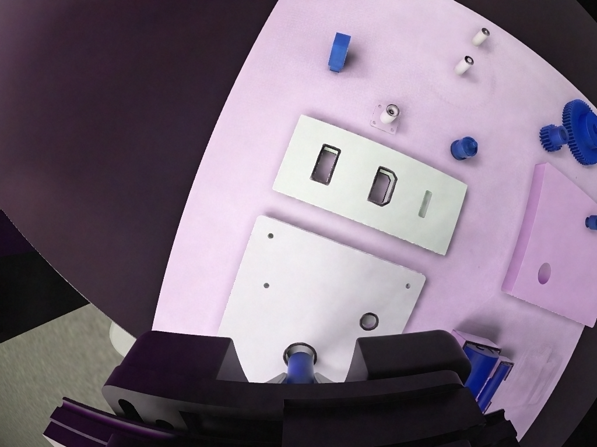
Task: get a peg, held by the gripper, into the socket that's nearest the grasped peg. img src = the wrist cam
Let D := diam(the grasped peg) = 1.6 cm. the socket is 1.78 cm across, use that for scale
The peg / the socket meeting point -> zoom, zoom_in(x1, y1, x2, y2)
zoom_in(250, 320, 350, 420)
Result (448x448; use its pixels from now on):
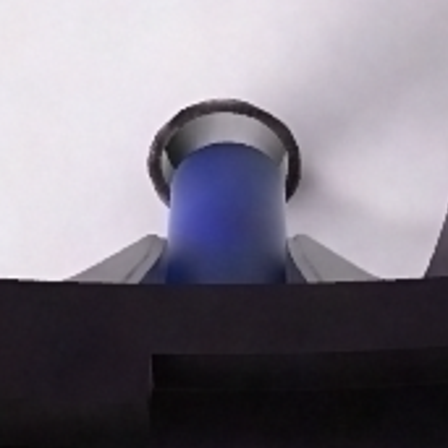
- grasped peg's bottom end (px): [227, 188]
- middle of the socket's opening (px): [224, 167]
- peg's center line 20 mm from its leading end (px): [227, 261]
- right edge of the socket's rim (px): [288, 168]
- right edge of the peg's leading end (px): [284, 189]
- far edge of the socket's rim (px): [223, 219]
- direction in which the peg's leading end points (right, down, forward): [0.01, -0.02, 1.00]
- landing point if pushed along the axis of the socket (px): [228, 179]
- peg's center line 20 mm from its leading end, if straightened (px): [226, 263]
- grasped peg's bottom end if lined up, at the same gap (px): [224, 176]
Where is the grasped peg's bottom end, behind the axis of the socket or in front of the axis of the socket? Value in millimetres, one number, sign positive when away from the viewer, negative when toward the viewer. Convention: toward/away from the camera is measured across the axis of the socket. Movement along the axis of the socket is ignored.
2
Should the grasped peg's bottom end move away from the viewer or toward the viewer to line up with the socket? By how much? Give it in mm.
toward, 2 mm
